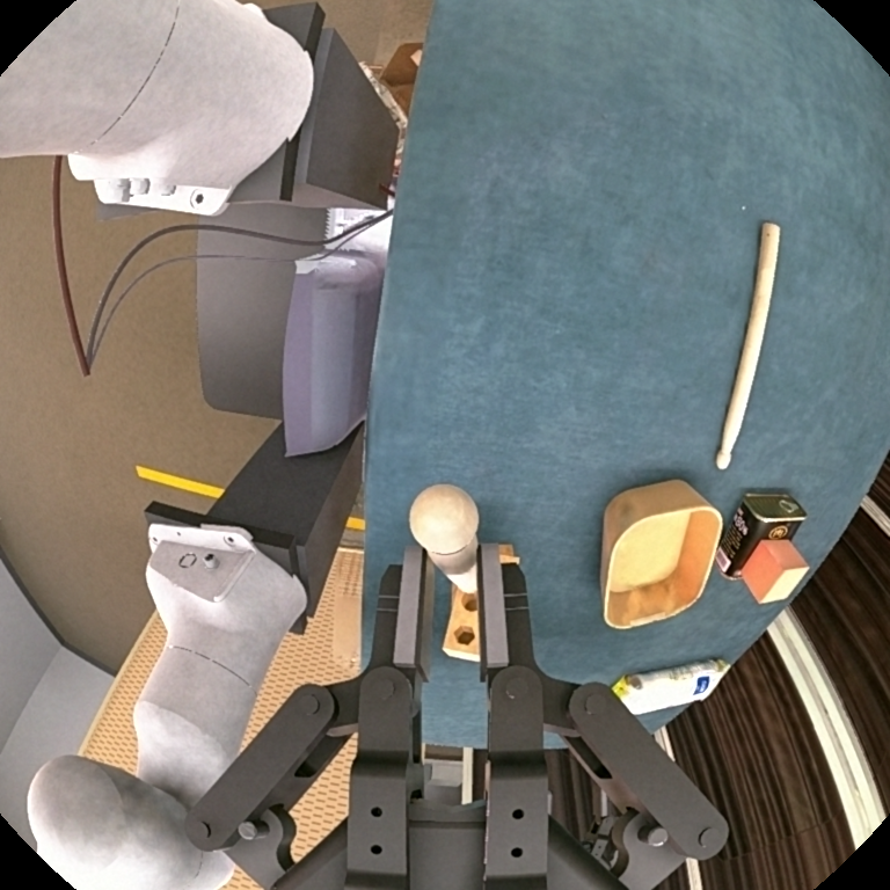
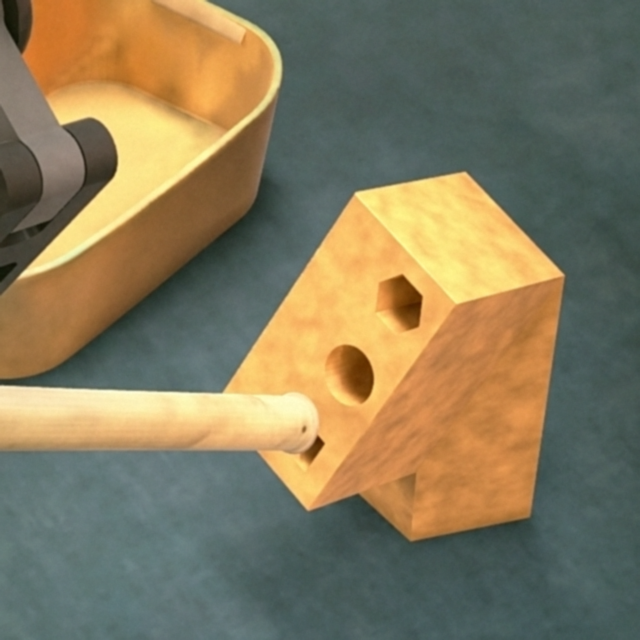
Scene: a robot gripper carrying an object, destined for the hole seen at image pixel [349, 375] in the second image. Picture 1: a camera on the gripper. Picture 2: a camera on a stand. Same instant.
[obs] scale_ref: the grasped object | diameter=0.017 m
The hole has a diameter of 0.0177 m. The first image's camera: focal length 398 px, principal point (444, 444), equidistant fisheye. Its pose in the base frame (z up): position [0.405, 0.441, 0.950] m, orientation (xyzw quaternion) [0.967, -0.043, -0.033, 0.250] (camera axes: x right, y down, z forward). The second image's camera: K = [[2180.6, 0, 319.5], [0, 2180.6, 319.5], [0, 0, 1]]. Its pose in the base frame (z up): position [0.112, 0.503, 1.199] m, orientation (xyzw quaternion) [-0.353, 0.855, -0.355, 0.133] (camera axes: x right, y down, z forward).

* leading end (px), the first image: (468, 581)
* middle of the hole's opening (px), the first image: (472, 601)
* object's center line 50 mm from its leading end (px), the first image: (466, 576)
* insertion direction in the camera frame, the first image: [0.11, 0.59, 0.80]
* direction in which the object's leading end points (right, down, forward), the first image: [0.08, 0.39, 0.92]
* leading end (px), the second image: (293, 423)
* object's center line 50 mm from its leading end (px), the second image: (184, 421)
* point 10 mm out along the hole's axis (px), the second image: (327, 381)
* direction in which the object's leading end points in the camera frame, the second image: [0.55, 0.05, 0.83]
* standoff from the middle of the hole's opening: 21.6 mm
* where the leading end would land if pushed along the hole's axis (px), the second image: (341, 408)
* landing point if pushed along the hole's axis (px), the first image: (470, 588)

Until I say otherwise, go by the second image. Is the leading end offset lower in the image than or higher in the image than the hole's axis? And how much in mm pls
lower, 8.5 mm

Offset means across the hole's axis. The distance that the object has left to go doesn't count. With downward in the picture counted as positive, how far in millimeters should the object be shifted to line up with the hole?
-8.5 mm

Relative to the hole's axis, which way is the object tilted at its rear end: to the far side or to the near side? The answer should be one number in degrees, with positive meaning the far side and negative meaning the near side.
-8.5

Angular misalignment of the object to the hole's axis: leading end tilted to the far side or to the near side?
far side

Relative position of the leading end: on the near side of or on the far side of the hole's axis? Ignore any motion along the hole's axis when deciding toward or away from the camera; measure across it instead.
far side

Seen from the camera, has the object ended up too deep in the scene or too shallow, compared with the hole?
Too deep
